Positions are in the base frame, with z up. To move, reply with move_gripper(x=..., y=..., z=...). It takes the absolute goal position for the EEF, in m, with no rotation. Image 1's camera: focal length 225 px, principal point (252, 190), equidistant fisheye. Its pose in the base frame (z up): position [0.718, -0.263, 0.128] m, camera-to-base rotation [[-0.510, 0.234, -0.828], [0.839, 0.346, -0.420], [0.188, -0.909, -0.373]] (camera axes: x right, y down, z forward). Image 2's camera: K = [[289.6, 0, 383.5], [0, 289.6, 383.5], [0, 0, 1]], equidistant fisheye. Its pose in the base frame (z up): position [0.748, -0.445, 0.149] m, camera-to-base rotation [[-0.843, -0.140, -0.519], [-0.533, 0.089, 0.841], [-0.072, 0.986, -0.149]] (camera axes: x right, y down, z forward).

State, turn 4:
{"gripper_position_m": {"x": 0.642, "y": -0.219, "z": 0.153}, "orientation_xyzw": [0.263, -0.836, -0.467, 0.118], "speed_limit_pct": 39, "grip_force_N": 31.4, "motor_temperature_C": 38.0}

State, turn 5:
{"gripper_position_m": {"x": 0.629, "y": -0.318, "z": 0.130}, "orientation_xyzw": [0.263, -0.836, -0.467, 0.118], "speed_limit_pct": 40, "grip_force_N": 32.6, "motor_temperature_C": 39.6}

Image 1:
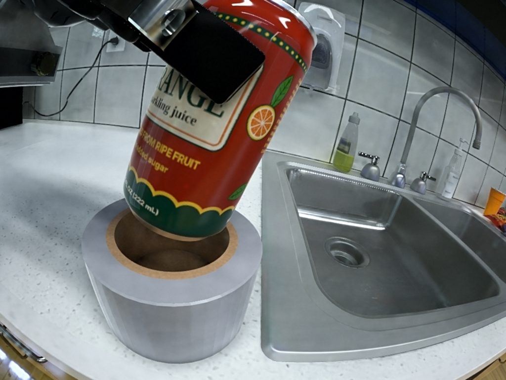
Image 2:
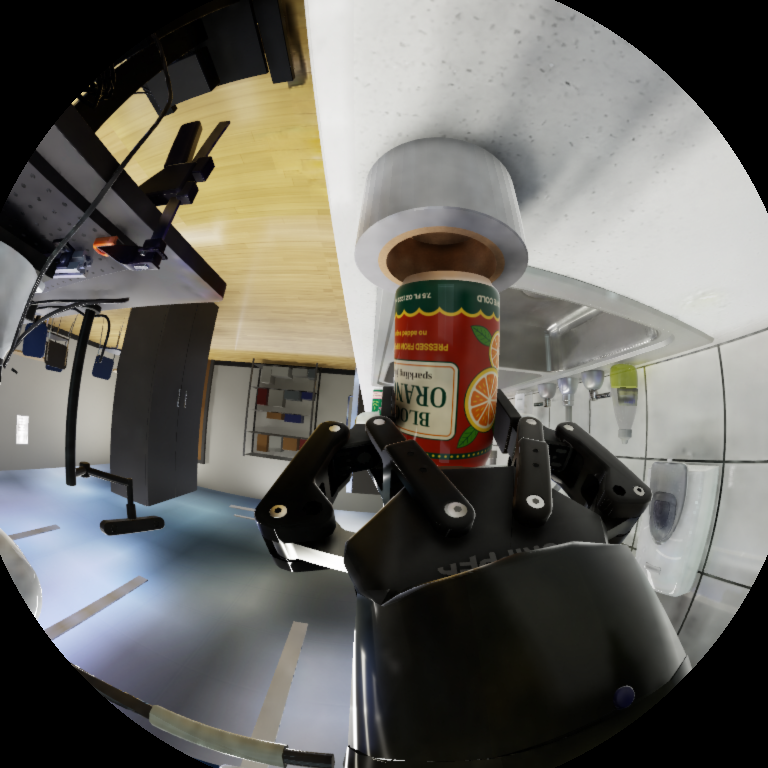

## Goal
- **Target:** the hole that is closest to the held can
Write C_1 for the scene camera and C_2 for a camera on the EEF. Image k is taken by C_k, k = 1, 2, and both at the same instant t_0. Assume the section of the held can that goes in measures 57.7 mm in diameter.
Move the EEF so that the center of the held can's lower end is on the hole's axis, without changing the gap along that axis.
move_gripper(x=0.631, y=-0.316, z=0.130)
